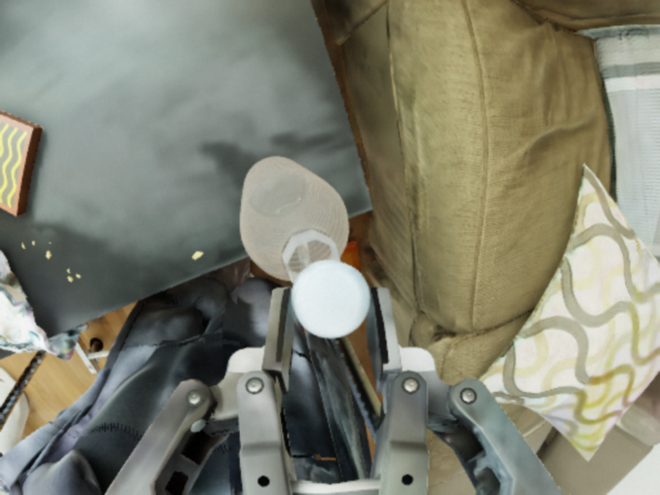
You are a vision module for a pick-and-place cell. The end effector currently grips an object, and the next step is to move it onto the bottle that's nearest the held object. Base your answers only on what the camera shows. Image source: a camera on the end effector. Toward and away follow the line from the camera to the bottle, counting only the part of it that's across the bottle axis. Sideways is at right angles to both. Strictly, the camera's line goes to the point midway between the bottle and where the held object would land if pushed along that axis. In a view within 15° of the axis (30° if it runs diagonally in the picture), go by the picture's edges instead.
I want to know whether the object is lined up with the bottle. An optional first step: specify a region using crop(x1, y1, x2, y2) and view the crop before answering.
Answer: crop(260, 220, 400, 360)
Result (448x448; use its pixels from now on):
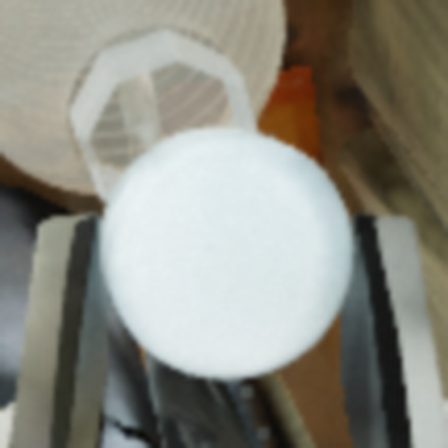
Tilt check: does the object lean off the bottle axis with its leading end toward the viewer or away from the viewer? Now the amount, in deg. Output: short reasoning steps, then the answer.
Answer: If it were straight, the object would be seen about 33° from end-on
It's seen about 16° from end-on
Its tail end leans 33 - 16 = 17° toward the viewer, so its leading end points away from the viewer
So: Away, 17 degrees
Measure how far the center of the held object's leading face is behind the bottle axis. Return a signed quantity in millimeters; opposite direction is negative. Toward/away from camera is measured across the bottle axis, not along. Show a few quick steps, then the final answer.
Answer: Leading end at (214, 242), bottle at (170, 140)
Gap along the axis ≈ 8.6 mm
Pushed straight on, it lands at (199, 211)
Its miss has a component of 77.1 px away from the viewer
Scale that way ≈ 6.55 px/mm
Offset = 77.1 / 6.55 = 11.8 mm
So: 11.8
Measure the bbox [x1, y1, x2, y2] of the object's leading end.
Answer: [98, 126, 324, 353]
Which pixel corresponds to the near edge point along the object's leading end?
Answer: (161, 140)
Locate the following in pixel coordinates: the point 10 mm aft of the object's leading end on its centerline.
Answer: (232, 257)
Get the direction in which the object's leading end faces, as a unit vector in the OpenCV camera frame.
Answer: [-0.22, -0.03, 0.97]
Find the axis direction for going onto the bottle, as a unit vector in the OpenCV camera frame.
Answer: [-0.24, -0.36, 0.90]
